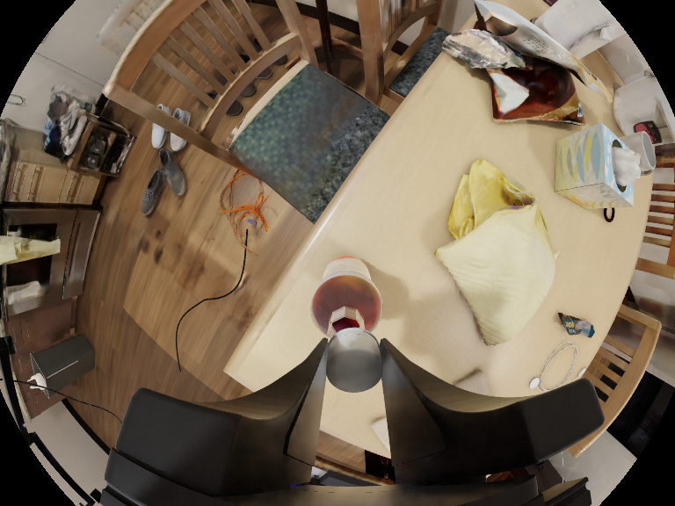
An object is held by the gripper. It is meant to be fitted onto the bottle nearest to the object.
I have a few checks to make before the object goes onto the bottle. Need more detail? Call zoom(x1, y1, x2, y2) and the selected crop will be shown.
zoom(290, 280, 400, 390)
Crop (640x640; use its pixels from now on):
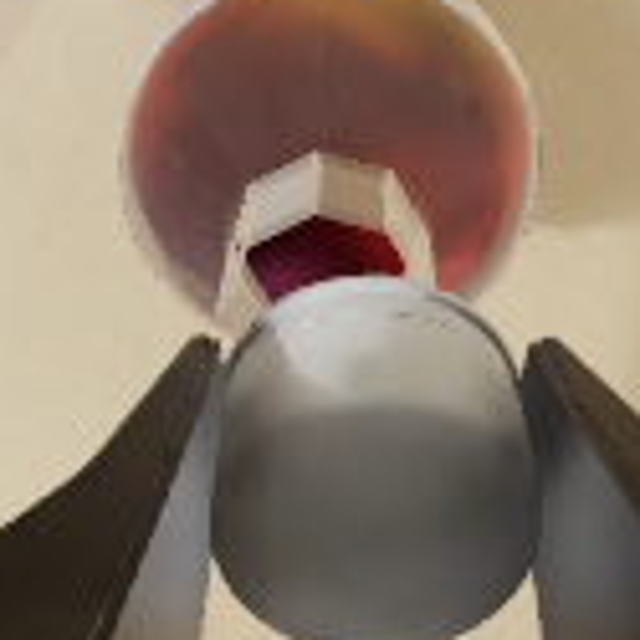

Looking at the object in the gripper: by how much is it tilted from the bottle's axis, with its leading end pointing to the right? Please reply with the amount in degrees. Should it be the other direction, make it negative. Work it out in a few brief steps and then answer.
Leading end at [369, 407]
20 mm back along its center line: [373, 518]
If it were straight, that would be at [372, 505]
The difference has a component of 1.5 px to the right
At about 10.91 px/mm, that's 1.5 / 10.91 = 0.1 mm
Its back end leans asin(0.1 / 20) = 0° that way
Answer: 0

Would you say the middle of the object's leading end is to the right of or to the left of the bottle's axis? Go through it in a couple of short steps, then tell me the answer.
Leading end at [369, 407], bottle at [325, 304]
Gap along the axis ≈ 21.9 mm
Pushed straight on, it lands at [367, 323]
Its miss has a component of 42.2 px to the right
Scale that way ≈ 8.5 px/mm
Offset = 42.2 / 8.5 = 5.0 mm
Answer: right

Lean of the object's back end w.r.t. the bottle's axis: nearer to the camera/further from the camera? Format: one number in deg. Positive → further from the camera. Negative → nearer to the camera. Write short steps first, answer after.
If it were straight, the object would be seen about 28° from end-on
It's seen about 32° from end-on
Its back end leans 32 - 28 = 4° further from the camera, so its leading end points nearer to the camera
Answer: 4

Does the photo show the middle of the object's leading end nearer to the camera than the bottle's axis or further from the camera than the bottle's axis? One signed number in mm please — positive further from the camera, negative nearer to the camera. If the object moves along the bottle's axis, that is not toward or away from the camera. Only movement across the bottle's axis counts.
2.5

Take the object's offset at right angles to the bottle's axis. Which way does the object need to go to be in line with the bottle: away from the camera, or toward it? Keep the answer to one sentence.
It needs to go toward the camera.
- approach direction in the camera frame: [0.05, -0.09, 0.99]
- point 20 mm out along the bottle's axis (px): [322, 378]
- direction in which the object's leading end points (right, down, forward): [0.04, -0.17, 0.99]
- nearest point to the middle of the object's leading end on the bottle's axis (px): [321, 386]
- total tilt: 4°
